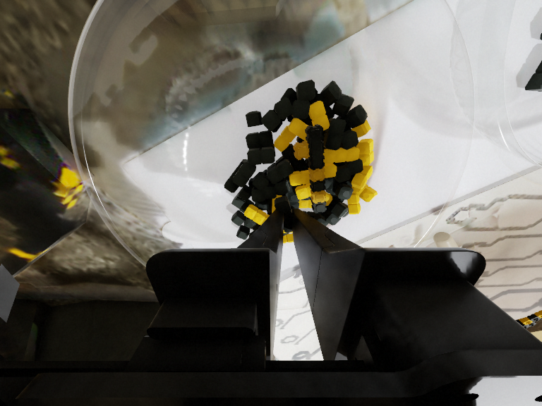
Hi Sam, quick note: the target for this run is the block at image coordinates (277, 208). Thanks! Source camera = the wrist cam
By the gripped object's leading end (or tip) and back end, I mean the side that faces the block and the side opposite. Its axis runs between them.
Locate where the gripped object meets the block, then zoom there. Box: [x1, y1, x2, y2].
[220, 160, 320, 260]
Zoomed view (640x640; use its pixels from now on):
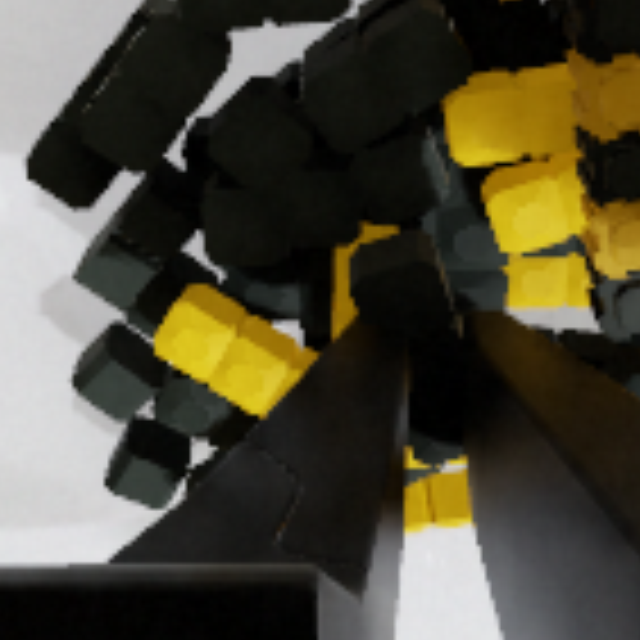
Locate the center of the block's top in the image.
(370, 312)
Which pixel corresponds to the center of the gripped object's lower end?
(420, 332)
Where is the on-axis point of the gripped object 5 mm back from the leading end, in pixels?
(424, 360)
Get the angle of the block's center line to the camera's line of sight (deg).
30°
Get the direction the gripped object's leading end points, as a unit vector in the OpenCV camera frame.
[0.00, -0.49, 0.87]
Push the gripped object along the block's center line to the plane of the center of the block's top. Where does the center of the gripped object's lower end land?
(416, 308)
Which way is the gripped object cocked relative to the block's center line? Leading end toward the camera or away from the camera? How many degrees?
Toward, 1°
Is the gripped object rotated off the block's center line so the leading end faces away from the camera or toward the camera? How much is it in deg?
Toward, 1°
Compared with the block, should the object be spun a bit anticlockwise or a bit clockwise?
clockwise
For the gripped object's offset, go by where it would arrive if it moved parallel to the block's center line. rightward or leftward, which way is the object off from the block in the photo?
rightward
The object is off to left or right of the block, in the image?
Right
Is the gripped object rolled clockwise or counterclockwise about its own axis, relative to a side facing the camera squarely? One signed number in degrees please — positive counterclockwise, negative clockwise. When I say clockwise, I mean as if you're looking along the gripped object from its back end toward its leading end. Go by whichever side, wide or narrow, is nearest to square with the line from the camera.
+10
